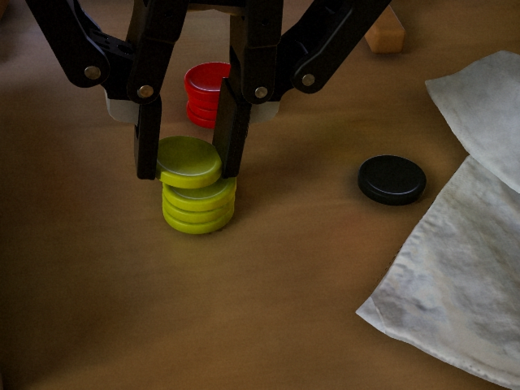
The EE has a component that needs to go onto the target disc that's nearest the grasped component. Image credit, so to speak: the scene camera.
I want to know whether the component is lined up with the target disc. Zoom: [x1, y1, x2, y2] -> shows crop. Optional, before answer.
[100, 90, 270, 260]
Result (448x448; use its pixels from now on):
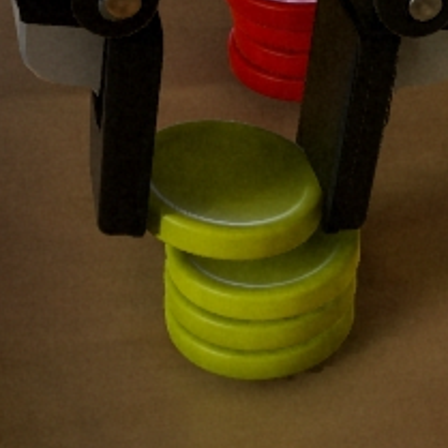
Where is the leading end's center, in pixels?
(224, 201)
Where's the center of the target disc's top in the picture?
(262, 231)
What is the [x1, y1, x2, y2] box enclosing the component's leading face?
[125, 144, 322, 263]
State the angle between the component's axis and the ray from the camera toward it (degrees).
54
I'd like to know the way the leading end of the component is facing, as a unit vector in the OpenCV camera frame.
[-0.18, 0.77, 0.61]
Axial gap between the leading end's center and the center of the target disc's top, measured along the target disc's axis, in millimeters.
5.9 mm
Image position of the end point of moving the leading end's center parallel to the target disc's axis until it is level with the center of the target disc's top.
(226, 229)
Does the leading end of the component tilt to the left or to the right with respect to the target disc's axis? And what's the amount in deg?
10° left
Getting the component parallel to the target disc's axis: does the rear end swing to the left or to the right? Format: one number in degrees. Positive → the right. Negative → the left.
-10
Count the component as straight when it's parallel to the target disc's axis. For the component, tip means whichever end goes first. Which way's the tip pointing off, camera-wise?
Toward the camera.
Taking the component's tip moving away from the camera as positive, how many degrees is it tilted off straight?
-2°
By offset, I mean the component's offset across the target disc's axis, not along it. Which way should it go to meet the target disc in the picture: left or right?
Right
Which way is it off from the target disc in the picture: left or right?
Left
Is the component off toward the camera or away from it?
away
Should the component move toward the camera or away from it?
toward
